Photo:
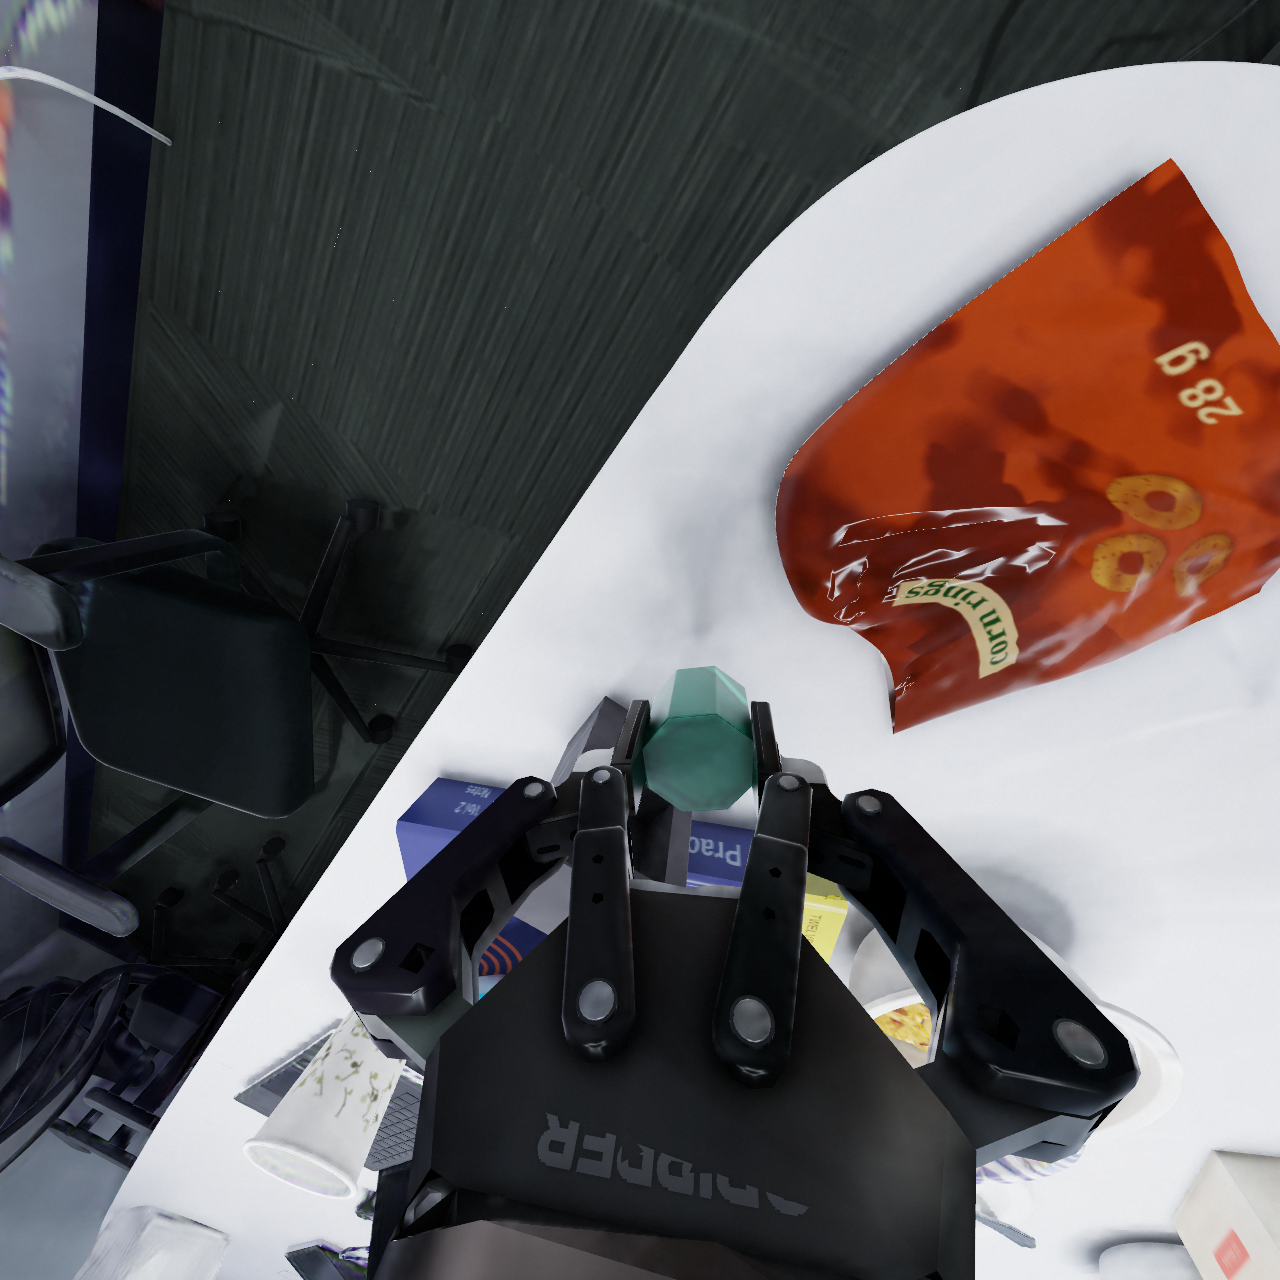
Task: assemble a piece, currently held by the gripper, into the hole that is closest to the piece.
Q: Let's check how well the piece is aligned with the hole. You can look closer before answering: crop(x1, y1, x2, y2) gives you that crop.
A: crop(510, 670, 780, 940)
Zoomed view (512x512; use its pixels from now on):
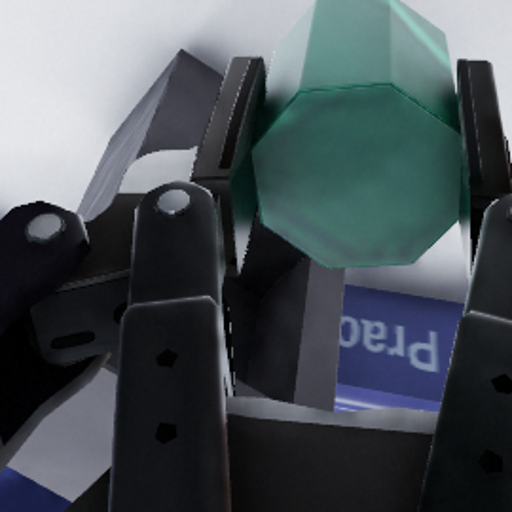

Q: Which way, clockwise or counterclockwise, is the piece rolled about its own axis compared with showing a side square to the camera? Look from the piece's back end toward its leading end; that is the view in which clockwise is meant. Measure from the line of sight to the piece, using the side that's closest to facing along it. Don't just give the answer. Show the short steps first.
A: Across its leading end, its midline runs from (267, 156) to (339, 206)
Square to the camera, that would run from (271, 150) to (336, 214)
So it's rolled about 20° counterclockwise
Answer: Counterclockwise

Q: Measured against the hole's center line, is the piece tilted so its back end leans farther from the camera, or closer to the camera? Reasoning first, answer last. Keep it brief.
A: If it were straight, the piece would be seen about 54° from end-on
It's seen about 59° from end-on
Its back end leans 59 - 54 = 5° farther from the camera, so its leading end points closer to the camera
Answer: Farther

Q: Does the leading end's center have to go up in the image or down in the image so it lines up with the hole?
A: Down

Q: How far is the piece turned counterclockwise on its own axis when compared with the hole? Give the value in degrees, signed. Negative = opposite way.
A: -3

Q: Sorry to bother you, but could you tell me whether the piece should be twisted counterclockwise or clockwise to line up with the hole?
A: Counterclockwise

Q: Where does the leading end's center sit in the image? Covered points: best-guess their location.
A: (303, 182)

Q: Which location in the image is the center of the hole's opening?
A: (229, 278)

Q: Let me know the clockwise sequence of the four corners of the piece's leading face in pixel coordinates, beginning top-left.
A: (279, 105), (343, 151), (333, 275), (254, 220)

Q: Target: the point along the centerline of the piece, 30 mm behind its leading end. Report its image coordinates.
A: (396, 82)

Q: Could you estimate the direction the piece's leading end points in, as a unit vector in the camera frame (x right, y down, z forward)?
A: [-0.57, 0.73, 0.36]

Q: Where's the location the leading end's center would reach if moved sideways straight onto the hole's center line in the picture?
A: (314, 193)

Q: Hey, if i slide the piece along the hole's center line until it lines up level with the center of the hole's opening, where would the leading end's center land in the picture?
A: (219, 266)

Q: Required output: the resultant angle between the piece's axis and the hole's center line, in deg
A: 6°
